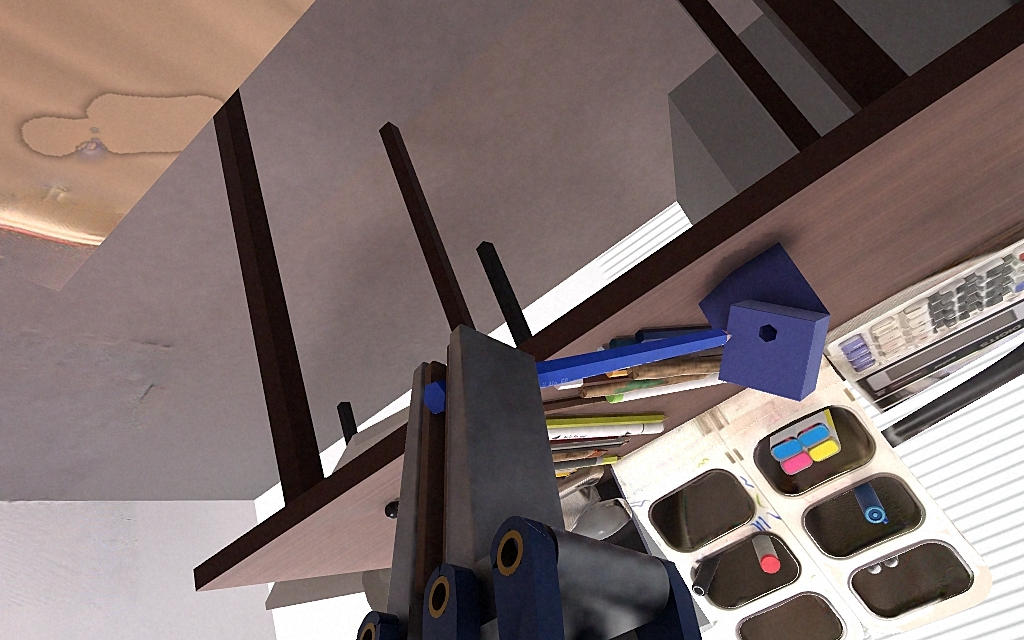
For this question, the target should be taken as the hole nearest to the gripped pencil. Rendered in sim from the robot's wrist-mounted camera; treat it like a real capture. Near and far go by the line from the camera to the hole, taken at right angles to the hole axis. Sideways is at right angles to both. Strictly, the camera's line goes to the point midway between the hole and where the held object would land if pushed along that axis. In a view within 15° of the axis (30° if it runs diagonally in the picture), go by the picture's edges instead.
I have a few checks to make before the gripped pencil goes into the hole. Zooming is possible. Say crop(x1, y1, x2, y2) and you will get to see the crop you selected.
crop(680, 270, 800, 390)
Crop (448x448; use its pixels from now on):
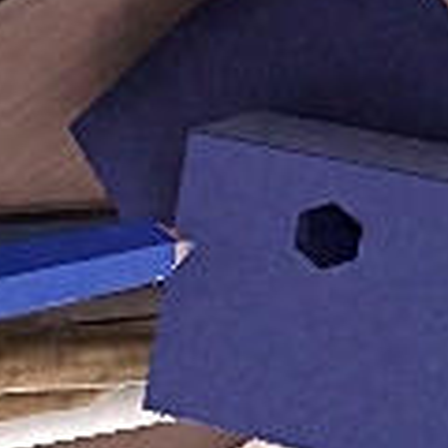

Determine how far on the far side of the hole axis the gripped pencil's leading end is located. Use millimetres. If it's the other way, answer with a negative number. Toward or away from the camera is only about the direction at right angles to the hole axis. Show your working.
Leading end at (189, 242), hole at (327, 235)
Gap along the axis ≈ 31.4 mm
Pushed straight in, it lands at (281, 208)
Its miss has a component of 30.1 px to the far side
Scale that way ≈ 8.29 px/mm
Offset = 30.1 / 8.29 = 3.6 mm
Answer: +3.6

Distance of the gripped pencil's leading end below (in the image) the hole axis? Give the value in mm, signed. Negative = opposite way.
-5.1

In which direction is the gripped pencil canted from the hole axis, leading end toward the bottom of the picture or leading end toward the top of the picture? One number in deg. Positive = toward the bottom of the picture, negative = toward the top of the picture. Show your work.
Leading end at (189, 242)
30 mm back along its center line: (73, 266)
If it were straight, that would be at (83, 281)
The difference has a component of 17.2 px toward the top of the picture
At about 9.93 px/mm, that's 17.2 / 9.93 = 1.7 mm
Its rear end leans asin(1.7 / 30) = 3° that way, so its leading end points toward the bottom of the picture
Answer: +3

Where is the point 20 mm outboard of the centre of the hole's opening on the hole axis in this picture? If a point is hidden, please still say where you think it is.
(272, 258)

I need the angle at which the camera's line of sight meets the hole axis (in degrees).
19 deg
